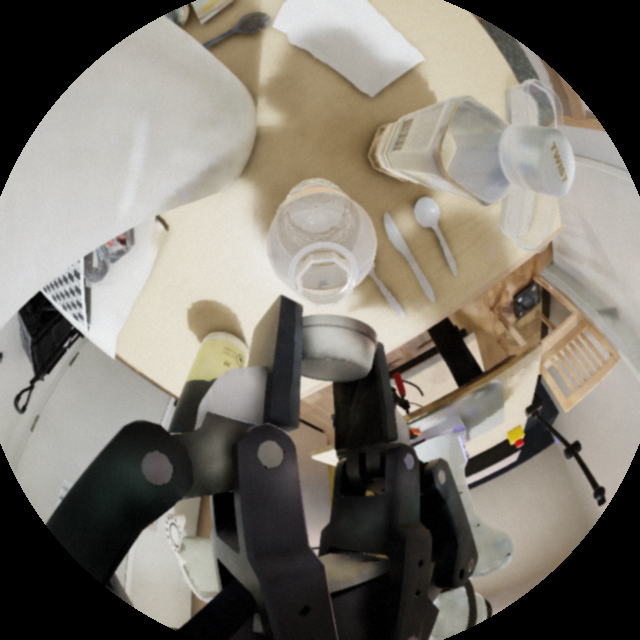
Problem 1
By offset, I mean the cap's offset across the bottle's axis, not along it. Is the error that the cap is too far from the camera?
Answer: Yes
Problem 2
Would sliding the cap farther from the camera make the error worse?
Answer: Yes
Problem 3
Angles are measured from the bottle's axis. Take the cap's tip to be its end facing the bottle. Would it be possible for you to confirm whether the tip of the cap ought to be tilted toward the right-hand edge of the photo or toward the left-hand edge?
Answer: It ought to be tilted toward the left-hand edge.
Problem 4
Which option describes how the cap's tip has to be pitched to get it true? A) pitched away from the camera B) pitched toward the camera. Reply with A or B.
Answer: A
